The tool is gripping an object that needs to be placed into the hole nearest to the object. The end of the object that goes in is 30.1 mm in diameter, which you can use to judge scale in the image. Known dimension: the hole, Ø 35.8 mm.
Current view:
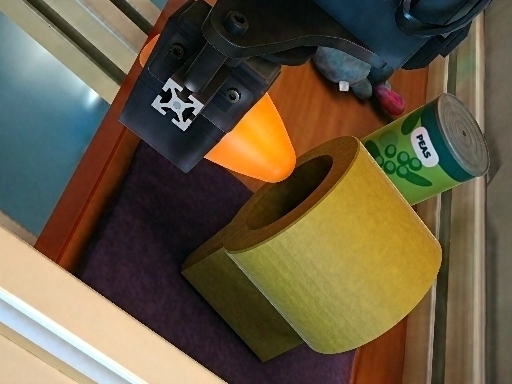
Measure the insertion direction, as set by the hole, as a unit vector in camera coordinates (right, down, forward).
[0.63, 0.74, 0.25]
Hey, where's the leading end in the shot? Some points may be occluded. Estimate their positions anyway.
(289, 175)
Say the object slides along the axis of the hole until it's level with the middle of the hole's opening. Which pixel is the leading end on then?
(298, 186)
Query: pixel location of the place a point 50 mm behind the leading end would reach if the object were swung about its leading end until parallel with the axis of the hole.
(187, 51)
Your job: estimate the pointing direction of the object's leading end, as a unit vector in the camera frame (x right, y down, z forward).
[0.73, 0.65, 0.22]
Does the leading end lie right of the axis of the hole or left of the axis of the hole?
right
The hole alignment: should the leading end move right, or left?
left
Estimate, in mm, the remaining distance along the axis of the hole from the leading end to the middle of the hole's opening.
4.8 mm
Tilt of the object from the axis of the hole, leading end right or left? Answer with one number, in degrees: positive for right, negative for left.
7.7
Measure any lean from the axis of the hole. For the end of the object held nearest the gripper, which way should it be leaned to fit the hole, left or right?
right
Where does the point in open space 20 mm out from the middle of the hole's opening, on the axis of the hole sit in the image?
(249, 145)
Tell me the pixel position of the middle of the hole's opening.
(288, 191)
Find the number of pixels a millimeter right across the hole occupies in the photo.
3.1
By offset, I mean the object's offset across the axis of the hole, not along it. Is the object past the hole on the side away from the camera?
No
